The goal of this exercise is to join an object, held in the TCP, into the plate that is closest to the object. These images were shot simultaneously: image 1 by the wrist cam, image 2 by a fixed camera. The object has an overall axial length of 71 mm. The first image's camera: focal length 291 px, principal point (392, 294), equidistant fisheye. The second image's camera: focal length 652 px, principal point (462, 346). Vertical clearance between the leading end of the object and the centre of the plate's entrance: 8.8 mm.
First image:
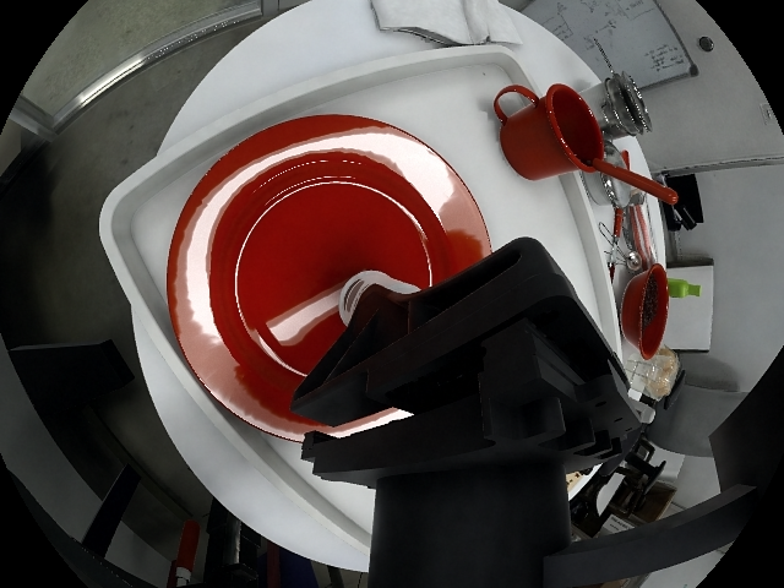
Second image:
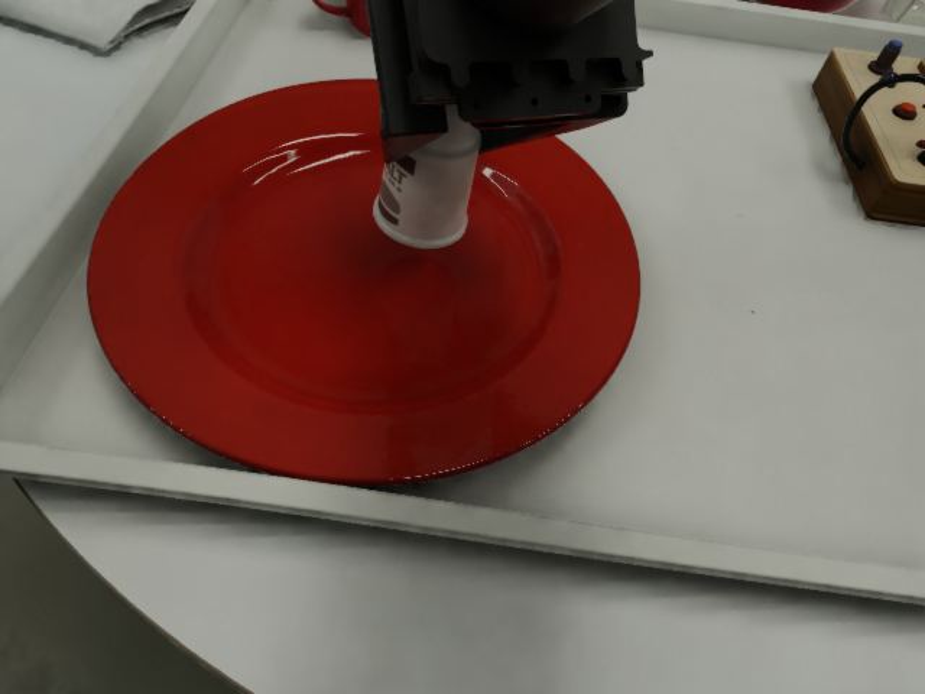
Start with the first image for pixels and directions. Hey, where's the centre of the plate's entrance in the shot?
(339, 292)
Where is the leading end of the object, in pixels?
(370, 303)
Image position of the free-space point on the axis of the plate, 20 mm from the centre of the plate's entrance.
(344, 295)
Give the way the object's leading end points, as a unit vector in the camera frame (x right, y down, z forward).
[-0.42, -0.15, 0.89]
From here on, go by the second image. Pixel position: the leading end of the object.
(420, 216)
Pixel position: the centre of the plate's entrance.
(382, 244)
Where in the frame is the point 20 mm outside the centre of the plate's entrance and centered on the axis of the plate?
(381, 213)
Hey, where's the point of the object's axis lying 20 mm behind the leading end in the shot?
(427, 182)
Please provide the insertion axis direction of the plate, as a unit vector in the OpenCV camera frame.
[-0.09, 0.60, 0.80]
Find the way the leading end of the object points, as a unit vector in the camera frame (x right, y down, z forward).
[-0.20, 0.62, 0.76]
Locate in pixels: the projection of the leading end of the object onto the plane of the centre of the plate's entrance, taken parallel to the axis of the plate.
(419, 229)
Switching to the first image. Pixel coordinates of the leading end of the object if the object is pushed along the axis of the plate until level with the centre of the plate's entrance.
(367, 301)
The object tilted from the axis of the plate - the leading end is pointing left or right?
left
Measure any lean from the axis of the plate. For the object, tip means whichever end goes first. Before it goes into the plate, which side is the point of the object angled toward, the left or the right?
It's angled toward the left.
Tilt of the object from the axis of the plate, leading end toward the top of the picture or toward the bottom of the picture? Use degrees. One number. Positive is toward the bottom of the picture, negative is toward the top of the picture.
-4
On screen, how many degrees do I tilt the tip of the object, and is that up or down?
4°, down
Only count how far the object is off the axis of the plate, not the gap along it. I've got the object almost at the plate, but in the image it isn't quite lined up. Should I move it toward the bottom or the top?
top
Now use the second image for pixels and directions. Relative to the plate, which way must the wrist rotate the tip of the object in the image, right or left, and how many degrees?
Right, 7 degrees
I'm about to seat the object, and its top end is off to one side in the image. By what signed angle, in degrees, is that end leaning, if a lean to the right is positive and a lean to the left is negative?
7°
